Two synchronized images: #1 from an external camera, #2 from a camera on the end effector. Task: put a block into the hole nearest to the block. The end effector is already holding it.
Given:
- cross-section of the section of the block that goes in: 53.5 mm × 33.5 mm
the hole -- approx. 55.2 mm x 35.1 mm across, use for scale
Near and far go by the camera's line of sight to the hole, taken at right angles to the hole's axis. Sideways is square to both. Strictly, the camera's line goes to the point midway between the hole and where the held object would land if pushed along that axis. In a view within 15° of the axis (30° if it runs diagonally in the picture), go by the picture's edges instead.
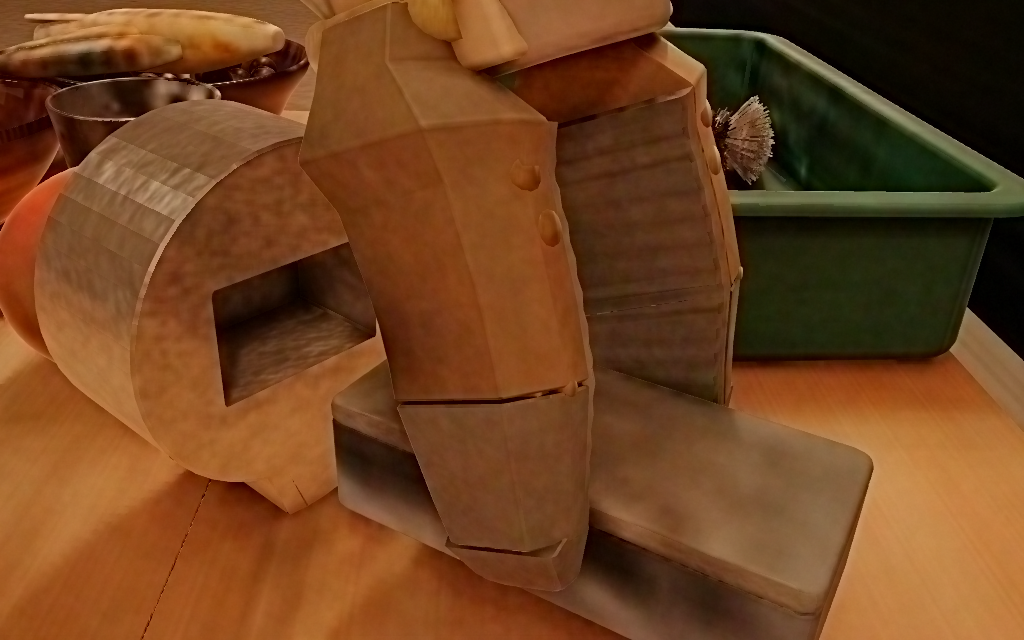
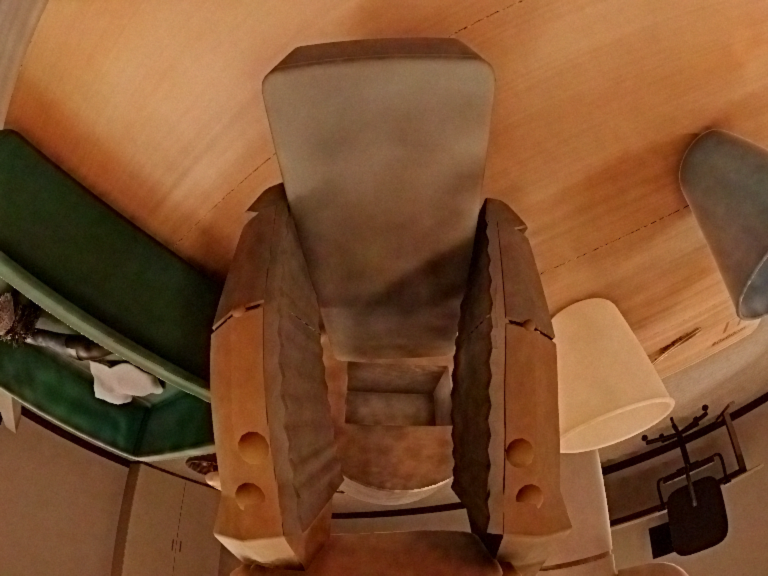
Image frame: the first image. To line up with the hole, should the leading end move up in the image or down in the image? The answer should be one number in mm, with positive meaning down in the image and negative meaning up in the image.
-9.8

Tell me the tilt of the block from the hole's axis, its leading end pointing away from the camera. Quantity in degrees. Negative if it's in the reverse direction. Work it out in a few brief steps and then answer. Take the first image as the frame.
If it were straight, the block would be seen about 53° from end-on
It's seen about 59° from end-on
Its tail end leans 59 - 53 = 6° farther from the camera, so its leading end points closer to the camera
So: -6

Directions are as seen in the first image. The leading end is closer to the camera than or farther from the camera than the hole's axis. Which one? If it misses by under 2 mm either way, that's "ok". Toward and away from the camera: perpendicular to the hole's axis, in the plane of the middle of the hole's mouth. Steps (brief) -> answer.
The first image: leading end at [391, 403], hole at [302, 316]
The second image: leading end at [392, 330], hole at [399, 393]
Let g be the gap along the axis, d the offset away from the first image's camera, and s the offset downward in the first image
s ≈ 9.8 mm
In the first image it looks 33.0 mm out along the axis: 0.71 g + 0.7 d - 0.02 s = 33.0
In the second image it looks -12.5 mm across the axis (right is positive): -0.91 d + 0.42 s = -12.5
Solving: g = 28.8 mm, d = 18.3 mm
So: Farther

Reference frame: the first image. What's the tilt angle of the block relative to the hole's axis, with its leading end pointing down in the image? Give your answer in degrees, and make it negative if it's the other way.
6

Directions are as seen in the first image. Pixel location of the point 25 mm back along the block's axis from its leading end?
[466, 432]

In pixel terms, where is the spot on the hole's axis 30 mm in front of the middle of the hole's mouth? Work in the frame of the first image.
[375, 354]

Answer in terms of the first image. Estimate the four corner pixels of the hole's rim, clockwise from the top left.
[210, 292], [373, 232], [376, 335], [225, 408]

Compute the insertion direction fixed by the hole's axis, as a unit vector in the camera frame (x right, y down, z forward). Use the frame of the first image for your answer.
[-0.77, -0.34, 0.54]

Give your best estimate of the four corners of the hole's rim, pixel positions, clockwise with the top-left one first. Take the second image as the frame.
[347, 361], [448, 365], [454, 425], [343, 423]

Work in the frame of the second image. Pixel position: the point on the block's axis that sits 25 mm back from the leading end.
[391, 296]

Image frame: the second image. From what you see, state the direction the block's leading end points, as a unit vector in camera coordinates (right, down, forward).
[0.05, 0.66, 0.75]

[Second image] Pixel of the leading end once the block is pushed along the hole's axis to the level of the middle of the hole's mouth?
[386, 360]

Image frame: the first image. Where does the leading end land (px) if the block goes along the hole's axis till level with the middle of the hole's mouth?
[324, 367]

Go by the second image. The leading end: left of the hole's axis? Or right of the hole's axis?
Left

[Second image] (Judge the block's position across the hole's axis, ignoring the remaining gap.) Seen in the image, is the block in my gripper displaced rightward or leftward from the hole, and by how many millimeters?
Leftward, 11.3 mm
